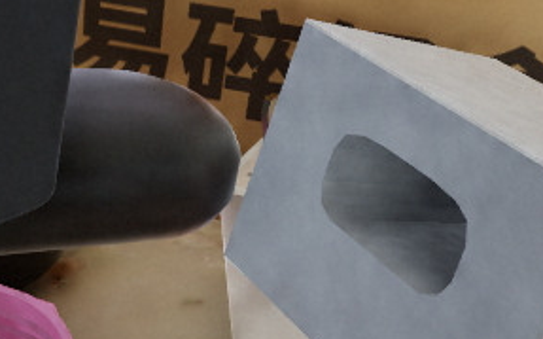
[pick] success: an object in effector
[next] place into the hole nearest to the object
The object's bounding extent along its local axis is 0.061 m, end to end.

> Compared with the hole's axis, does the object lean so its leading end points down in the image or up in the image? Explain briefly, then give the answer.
Leading end at [220, 145]
10 mm back along its center line: [140, 148]
If it were straight, that would be at [146, 139]
The difference has a component of 9.2 px down in the image
At about 8.66 px/mm, that's 9.2 / 8.66 = 1.1 mm
Its rear end leans asin(1.1 / 10) = 6° that way, so its leading end points up in the image
=> Up

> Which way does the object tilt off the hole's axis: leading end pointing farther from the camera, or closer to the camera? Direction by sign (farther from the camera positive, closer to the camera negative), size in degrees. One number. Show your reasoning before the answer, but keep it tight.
If it were straight, the object would be seen about 56° from end-on
It's seen about 64° from end-on
Its rear end leans 64 - 56 = 8° farther from the camera, so its leading end points closer to the camera
=> -8

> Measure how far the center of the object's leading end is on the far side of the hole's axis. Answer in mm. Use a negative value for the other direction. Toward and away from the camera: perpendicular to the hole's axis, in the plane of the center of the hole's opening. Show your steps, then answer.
Leading end at [220, 145], hole at [389, 209]
Gap along the axis ≈ 29.6 mm
Pushed straight in, it lands at [394, 160]
Its miss has a component of 1.7 px closer to the camera
Scale that way ≈ 4.79 px/mm
Offset = 1.7 / 4.79 = 0.4 mm
=> -0.4

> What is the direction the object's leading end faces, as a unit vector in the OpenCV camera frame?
[0.78, 0.00, 0.63]

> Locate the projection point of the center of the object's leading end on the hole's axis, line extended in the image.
[213, 202]
